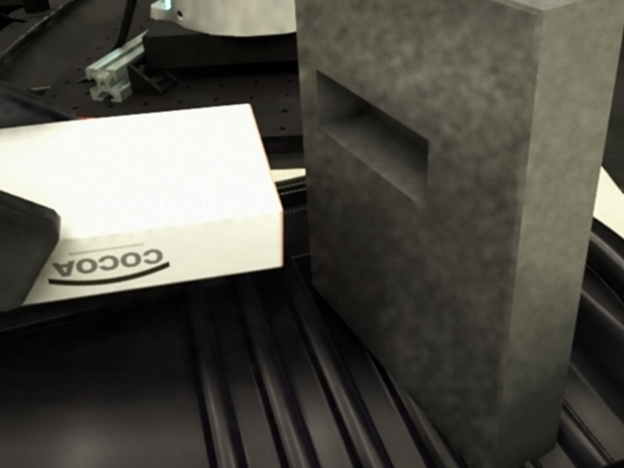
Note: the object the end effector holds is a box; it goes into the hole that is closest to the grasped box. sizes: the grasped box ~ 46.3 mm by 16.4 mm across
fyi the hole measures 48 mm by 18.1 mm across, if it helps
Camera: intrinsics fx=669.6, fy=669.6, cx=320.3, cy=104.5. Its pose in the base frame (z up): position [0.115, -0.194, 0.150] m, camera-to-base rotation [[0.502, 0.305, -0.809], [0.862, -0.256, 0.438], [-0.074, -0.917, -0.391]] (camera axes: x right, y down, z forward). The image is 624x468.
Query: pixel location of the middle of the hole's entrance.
(366, 133)
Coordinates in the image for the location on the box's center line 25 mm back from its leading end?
(161, 190)
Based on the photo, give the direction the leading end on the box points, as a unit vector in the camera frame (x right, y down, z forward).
[0.97, -0.10, 0.22]
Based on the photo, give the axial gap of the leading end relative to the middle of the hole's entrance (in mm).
24.7
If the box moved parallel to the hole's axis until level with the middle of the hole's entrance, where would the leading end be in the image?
(349, 149)
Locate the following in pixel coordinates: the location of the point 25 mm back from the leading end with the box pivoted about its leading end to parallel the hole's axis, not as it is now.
(167, 210)
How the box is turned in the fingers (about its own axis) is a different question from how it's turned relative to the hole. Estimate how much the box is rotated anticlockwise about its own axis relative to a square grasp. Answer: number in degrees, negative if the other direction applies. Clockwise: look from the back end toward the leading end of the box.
-6
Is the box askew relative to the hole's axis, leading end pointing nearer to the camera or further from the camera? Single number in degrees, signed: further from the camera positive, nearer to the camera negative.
-12
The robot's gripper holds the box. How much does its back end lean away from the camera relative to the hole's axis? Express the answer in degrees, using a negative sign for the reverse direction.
12
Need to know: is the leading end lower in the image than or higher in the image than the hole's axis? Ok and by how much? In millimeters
2.5 mm lower
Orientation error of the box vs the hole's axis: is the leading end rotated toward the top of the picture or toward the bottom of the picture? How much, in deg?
12 degrees down
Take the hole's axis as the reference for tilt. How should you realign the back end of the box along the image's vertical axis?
Tilt it down
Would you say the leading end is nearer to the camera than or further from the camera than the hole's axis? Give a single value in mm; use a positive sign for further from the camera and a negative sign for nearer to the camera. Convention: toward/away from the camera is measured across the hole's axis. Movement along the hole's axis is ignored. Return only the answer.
11.2
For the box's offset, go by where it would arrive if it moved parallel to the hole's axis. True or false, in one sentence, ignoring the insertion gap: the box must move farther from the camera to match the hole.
False, it must not move farther from the camera.
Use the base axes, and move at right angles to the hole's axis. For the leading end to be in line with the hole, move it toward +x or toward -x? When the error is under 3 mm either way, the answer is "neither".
+x
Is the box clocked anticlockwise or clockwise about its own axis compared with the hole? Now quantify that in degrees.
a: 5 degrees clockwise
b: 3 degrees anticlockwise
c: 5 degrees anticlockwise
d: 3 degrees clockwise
a
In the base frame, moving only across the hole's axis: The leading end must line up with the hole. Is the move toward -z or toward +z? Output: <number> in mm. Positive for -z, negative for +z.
-7.8
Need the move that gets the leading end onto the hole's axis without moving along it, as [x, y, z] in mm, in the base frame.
[8.4, 0.0, 7.8]
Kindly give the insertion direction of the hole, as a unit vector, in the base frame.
[0.00, 1.00, 0.00]
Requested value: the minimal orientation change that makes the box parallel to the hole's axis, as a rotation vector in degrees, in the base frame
[4, 0, 16]
